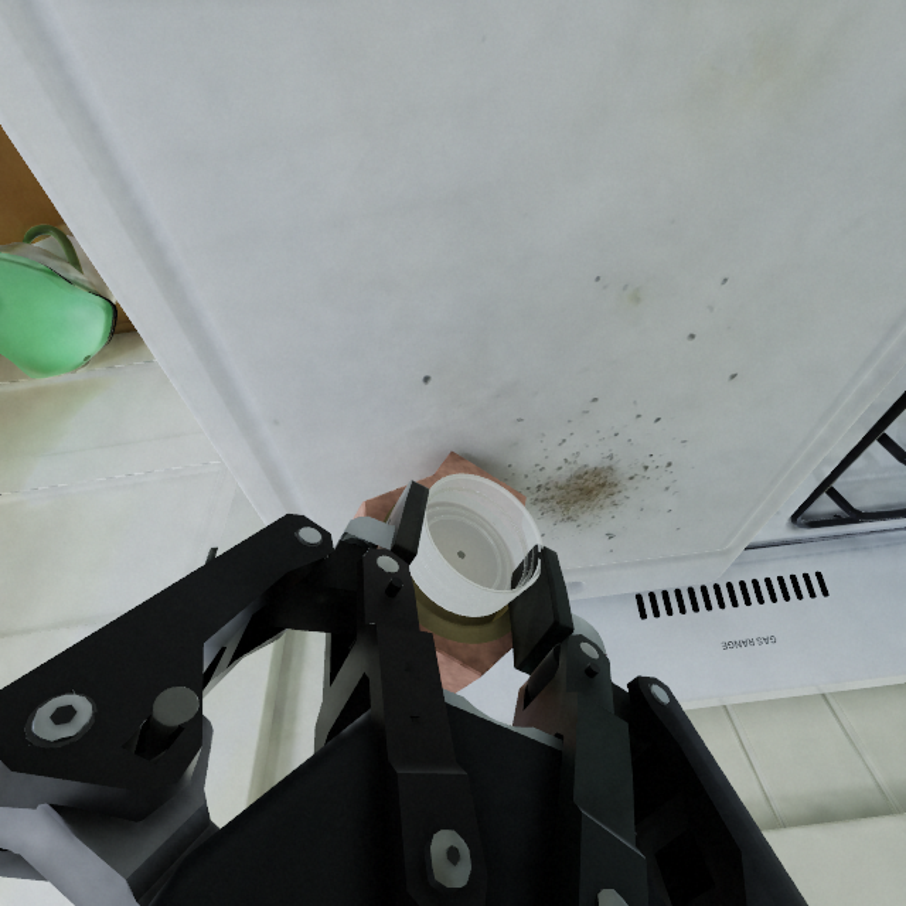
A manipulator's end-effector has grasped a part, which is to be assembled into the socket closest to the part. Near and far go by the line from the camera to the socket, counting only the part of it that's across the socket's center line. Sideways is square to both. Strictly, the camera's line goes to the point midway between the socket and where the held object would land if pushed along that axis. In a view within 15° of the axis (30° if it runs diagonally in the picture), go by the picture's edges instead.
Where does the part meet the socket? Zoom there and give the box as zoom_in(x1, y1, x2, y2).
zoom_in(350, 400, 620, 670)
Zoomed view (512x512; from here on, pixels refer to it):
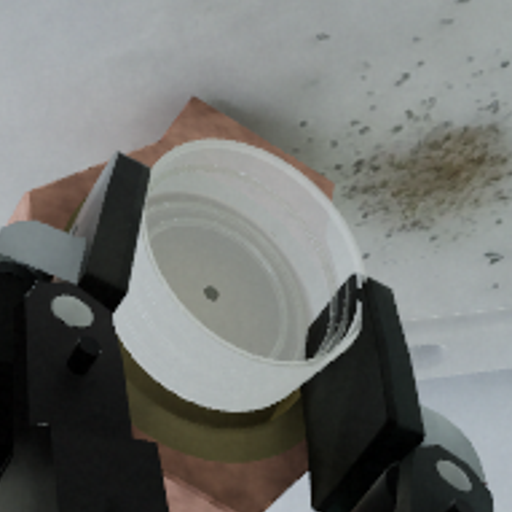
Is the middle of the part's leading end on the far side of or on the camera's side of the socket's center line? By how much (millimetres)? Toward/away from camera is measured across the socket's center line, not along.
camera's side, 2.3 mm
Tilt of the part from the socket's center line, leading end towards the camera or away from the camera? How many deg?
0°
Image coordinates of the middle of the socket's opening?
(206, 299)
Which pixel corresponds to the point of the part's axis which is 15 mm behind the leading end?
(249, 253)
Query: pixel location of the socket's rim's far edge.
(267, 234)
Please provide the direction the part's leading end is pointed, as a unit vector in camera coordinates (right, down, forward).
[-0.45, 0.63, 0.63]
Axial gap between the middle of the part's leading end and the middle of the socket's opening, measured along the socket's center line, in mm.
4.0 mm
